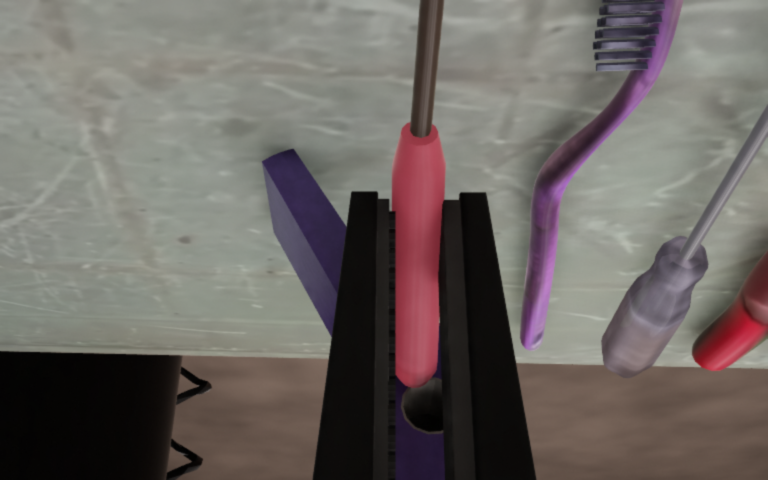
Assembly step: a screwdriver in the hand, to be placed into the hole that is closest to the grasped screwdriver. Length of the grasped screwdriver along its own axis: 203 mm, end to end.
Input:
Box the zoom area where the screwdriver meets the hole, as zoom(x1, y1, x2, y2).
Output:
zoom(330, 250, 530, 450)
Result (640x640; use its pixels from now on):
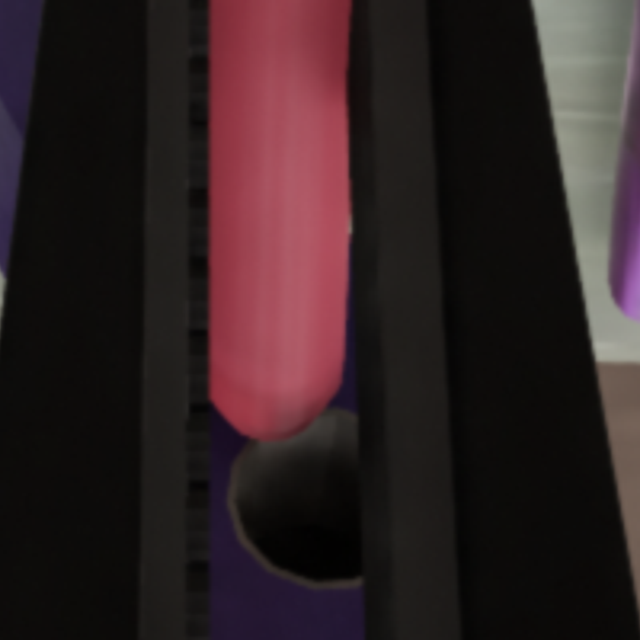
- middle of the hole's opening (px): [324, 497]
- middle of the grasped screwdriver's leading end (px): [269, 398]
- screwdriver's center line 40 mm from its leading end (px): [291, 31]
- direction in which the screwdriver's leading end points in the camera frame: [-0.01, 0.65, 0.76]
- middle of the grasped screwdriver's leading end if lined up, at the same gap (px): [326, 487]
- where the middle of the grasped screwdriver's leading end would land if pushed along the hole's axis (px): [267, 409]
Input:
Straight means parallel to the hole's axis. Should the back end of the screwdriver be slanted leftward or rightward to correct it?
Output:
It should be slanted rightward.
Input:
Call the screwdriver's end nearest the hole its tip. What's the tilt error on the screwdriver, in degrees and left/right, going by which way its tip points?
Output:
3° right
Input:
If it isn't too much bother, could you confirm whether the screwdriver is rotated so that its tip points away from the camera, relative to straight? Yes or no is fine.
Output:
No
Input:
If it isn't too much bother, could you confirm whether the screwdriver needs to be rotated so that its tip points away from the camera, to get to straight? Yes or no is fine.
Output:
Yes
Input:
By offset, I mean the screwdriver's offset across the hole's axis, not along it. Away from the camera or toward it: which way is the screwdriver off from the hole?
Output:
away
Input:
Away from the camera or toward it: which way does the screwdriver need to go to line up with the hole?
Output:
toward
